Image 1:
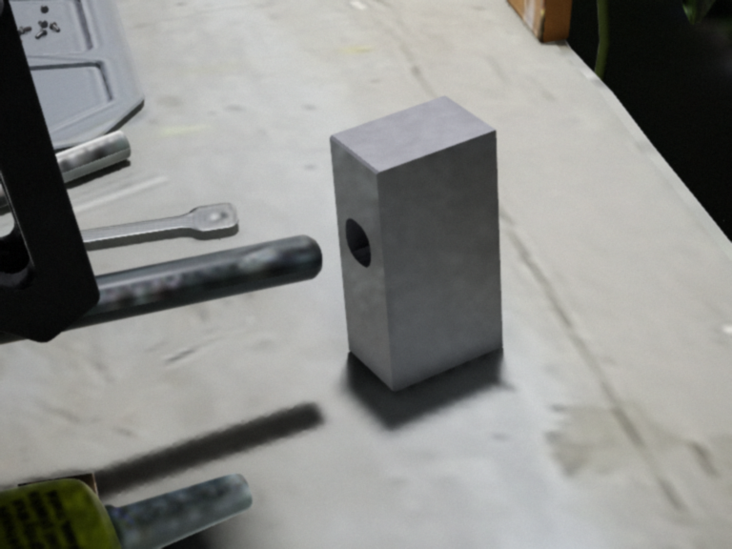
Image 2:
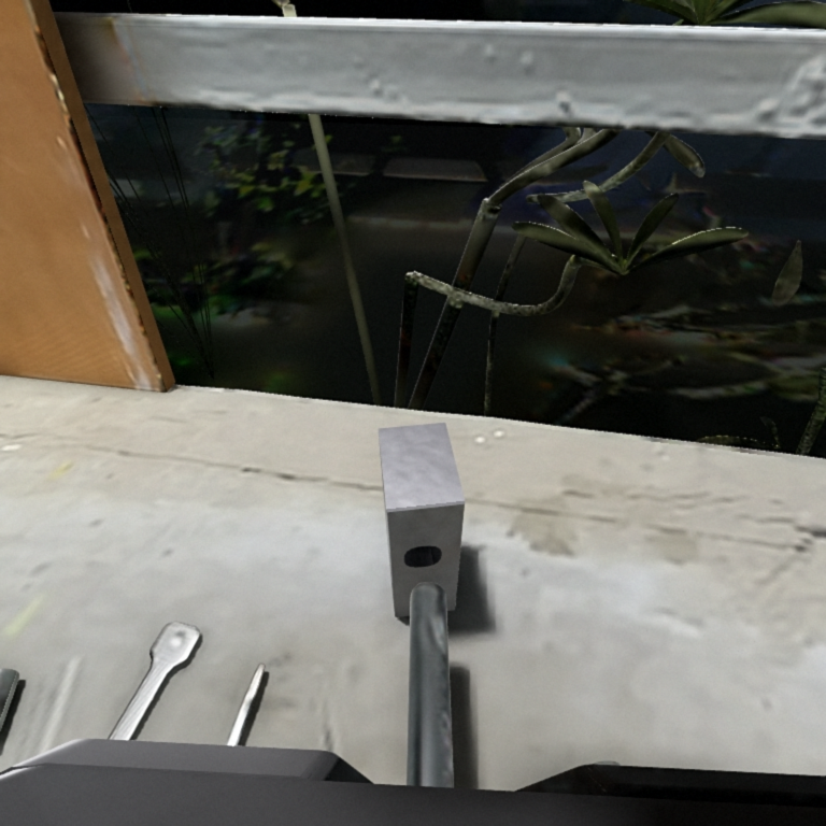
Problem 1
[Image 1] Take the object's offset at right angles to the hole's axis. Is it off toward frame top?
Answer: Yes
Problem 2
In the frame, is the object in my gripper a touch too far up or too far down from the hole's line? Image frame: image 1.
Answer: up
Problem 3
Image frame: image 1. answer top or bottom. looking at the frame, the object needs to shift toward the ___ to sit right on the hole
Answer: bottom
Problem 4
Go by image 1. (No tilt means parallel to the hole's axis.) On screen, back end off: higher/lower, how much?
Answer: Higher, 9°
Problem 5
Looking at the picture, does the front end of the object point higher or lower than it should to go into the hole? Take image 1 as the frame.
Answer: lower
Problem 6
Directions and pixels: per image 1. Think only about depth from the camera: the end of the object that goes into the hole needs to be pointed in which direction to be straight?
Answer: Away from the camera
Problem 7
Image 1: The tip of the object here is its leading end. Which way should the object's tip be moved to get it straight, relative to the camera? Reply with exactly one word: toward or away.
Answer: away
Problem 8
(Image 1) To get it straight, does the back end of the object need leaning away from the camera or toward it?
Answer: Toward the camera
